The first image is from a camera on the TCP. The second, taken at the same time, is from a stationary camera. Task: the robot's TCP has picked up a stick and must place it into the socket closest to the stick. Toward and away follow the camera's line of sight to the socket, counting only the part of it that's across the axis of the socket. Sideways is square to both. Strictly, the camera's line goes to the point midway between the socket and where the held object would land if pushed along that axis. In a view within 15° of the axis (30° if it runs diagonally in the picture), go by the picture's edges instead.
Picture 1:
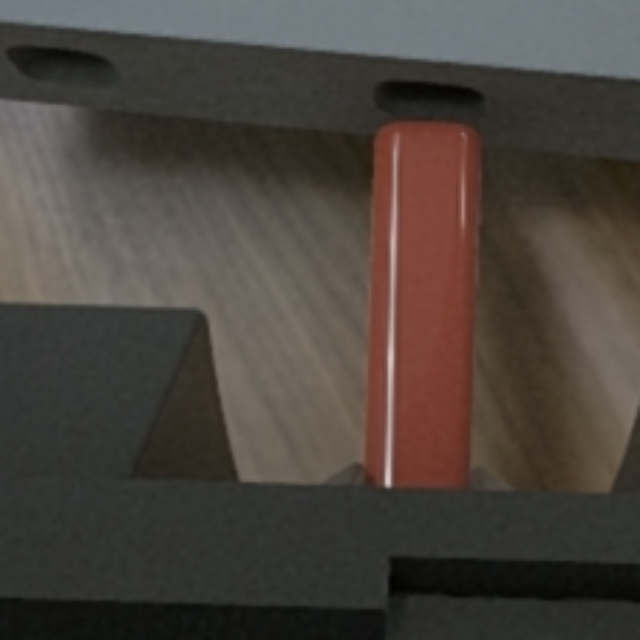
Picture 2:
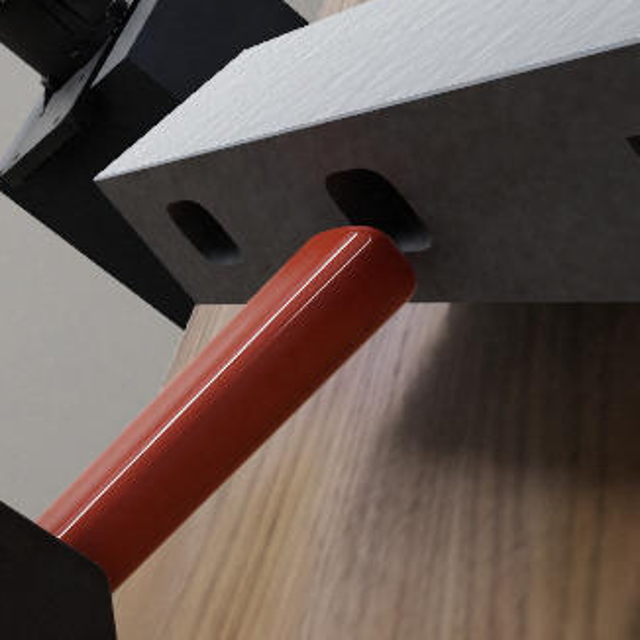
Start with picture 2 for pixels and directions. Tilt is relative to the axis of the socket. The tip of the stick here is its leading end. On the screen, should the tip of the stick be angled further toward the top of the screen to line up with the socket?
No

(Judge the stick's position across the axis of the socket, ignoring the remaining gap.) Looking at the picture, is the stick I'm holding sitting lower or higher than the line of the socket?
lower

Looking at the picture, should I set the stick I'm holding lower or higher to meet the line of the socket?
higher

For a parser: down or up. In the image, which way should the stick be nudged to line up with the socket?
up

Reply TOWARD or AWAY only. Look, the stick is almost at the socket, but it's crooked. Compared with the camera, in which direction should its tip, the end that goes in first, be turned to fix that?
TOWARD

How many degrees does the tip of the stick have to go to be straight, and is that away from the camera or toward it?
4°, toward the camera

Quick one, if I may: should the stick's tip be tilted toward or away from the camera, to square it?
Toward
